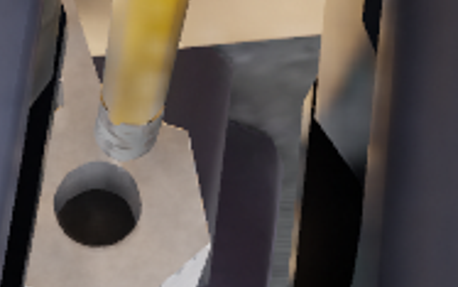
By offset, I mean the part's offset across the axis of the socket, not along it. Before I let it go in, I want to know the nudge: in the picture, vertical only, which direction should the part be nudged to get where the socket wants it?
Down
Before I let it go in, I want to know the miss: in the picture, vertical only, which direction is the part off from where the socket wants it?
Up
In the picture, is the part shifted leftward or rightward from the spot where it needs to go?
It's shifted rightward.
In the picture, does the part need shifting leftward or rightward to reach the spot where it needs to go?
It needs shifting leftward.
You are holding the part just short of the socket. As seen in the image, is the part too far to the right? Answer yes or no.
Yes
